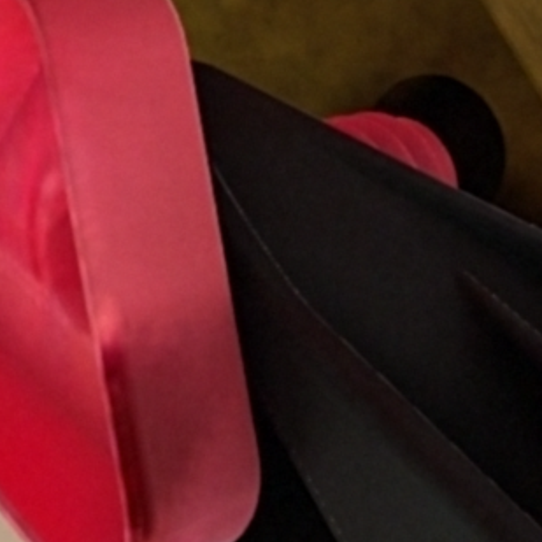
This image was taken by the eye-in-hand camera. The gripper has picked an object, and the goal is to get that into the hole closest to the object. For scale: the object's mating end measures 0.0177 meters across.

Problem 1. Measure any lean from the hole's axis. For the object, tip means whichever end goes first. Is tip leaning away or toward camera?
toward
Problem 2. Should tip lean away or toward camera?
away
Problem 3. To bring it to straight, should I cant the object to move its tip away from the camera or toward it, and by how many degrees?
Tip away from the camera, 10°
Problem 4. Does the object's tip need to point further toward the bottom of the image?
No
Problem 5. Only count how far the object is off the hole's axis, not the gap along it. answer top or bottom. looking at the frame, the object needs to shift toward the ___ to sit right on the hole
top
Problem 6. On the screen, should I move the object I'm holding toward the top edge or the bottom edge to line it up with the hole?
top
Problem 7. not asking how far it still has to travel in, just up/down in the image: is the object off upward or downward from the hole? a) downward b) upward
a
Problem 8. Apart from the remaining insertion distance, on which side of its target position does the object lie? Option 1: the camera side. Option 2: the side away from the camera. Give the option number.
2
